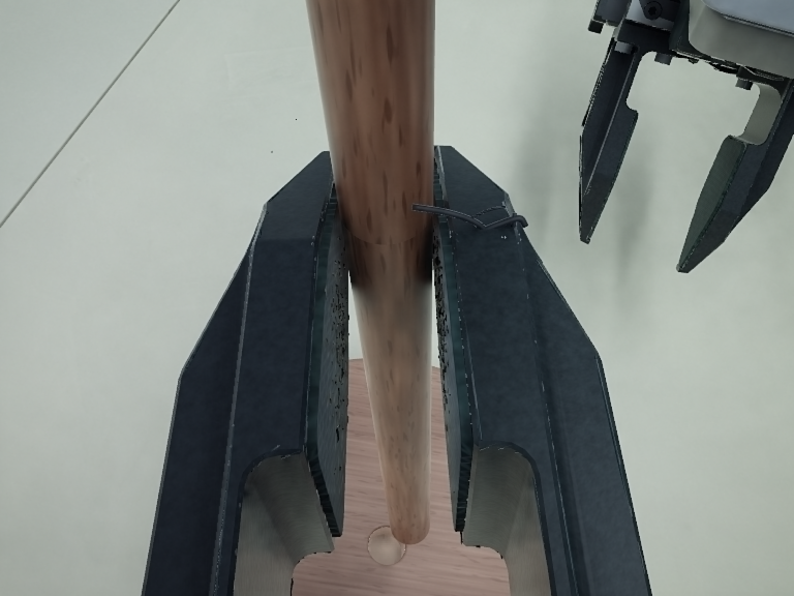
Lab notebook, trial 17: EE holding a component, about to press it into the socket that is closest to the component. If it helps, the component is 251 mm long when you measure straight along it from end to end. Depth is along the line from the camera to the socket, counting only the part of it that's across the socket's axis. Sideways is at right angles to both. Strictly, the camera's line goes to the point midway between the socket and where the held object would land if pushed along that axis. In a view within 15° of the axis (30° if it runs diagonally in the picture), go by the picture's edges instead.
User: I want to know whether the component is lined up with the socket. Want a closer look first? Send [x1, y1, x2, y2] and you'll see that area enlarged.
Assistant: [350, 416, 530, 596]
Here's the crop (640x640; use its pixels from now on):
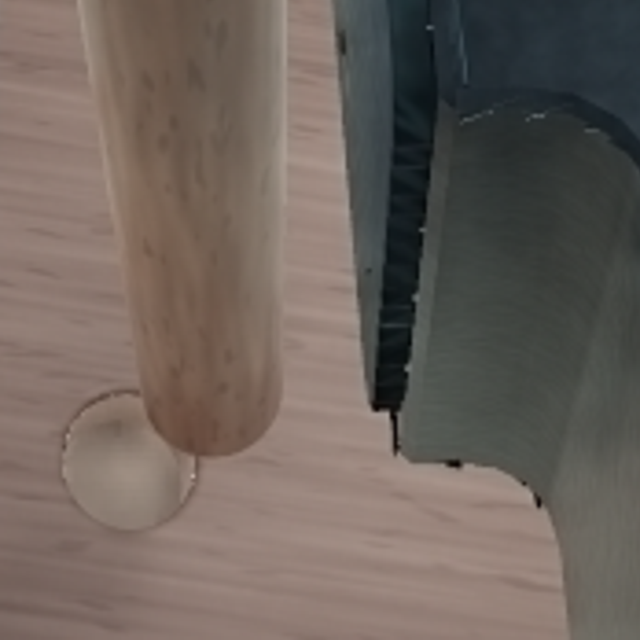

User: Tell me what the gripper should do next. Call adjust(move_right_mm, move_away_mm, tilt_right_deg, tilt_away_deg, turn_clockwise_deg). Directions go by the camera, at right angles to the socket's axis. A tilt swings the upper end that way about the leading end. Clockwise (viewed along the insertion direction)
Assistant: adjust(-4.0, 1.8, 8, 5, 0)

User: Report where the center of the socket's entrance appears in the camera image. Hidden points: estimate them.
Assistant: (130, 458)

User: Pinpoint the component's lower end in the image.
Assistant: (211, 386)

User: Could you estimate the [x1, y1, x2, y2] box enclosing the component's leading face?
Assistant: [141, 315, 282, 460]

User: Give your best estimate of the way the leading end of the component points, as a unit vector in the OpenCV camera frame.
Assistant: [0.03, 0.52, 0.85]

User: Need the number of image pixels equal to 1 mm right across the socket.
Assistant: 10.6

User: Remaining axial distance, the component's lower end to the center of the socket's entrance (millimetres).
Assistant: 35.0 mm

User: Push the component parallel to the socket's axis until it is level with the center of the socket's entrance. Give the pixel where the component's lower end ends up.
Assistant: (159, 494)

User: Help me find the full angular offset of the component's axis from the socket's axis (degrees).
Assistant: 9
